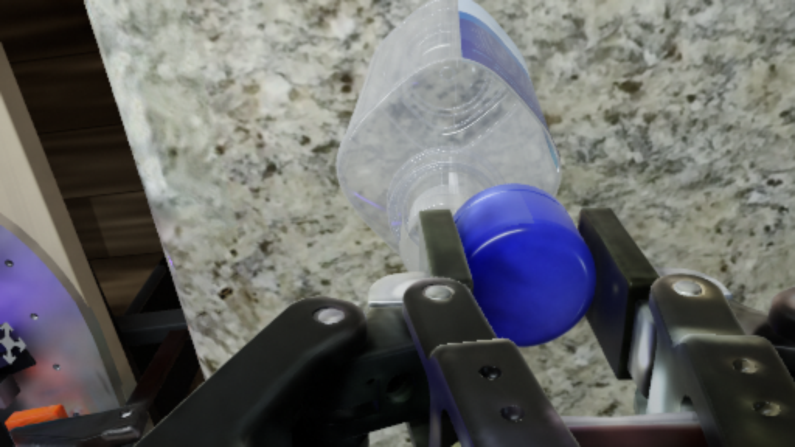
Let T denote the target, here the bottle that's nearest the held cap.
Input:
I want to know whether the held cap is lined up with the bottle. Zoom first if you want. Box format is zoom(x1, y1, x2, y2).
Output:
zoom(370, 40, 770, 440)
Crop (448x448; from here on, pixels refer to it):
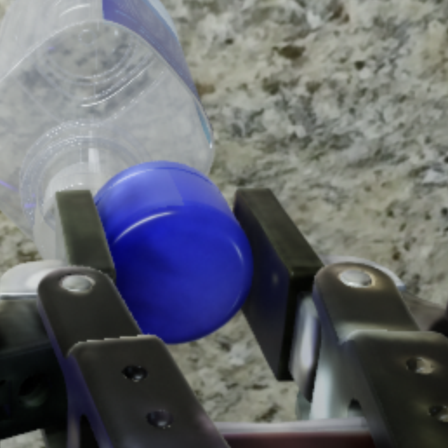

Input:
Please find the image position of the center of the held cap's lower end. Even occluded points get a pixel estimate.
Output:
(155, 229)

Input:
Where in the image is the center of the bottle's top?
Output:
(88, 232)

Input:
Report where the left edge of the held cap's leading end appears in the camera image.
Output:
(82, 237)

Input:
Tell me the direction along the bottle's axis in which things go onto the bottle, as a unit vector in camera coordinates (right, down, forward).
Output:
[0.06, -0.44, 0.90]

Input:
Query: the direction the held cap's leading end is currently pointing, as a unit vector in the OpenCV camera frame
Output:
[-0.04, -0.39, 0.92]

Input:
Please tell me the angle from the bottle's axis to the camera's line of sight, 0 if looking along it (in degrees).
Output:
28 degrees

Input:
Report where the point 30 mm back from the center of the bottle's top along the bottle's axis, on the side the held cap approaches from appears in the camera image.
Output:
(88, 303)

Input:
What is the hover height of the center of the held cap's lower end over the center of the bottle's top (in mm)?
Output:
14.5 mm

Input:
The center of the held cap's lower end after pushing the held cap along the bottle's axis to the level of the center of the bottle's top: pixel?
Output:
(151, 199)

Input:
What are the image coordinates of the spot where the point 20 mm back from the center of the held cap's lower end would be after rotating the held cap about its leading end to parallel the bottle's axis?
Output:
(163, 278)

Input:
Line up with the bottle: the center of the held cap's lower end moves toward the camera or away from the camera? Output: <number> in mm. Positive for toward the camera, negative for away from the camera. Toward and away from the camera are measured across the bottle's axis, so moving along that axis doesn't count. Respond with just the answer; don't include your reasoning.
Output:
-7.2

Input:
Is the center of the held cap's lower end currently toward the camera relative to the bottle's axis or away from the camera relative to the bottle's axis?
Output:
toward

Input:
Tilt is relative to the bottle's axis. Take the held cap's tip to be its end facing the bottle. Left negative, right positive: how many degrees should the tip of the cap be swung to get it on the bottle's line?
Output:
6°

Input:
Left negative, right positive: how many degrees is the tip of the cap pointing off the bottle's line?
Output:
-6°

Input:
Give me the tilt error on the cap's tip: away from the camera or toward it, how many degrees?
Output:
Away from the camera, 3°
